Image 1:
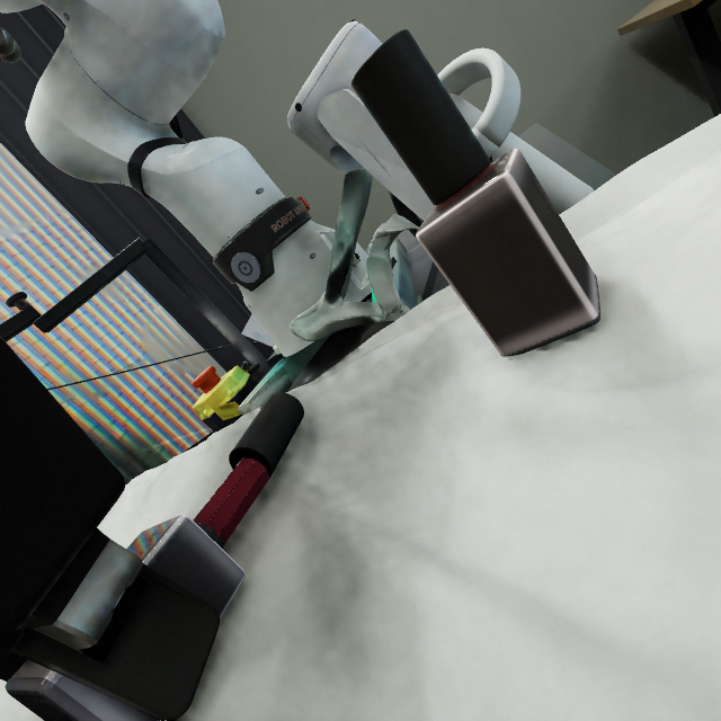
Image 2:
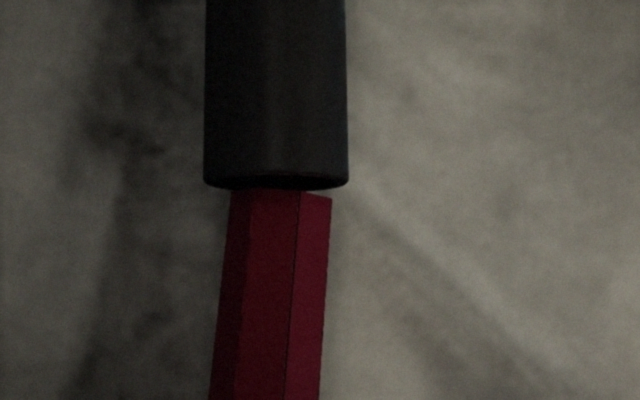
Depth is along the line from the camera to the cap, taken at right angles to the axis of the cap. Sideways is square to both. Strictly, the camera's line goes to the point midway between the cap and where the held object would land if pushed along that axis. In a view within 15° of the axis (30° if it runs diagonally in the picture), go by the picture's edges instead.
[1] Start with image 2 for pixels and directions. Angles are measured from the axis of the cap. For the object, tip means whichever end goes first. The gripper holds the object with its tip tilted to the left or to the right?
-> The tip is tilted to the right.

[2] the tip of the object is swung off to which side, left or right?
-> right

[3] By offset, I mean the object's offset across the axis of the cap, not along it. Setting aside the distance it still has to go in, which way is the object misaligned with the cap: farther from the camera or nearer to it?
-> Farther

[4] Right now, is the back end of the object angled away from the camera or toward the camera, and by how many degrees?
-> Toward the camera, 3.6 degrees

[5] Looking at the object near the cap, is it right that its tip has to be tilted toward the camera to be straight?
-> Yes

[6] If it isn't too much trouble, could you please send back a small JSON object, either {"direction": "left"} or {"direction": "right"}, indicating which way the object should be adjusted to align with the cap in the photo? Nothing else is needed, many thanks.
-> {"direction": "left"}

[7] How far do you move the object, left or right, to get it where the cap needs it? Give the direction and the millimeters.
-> 0.8 mm left

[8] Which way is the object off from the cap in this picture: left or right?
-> right
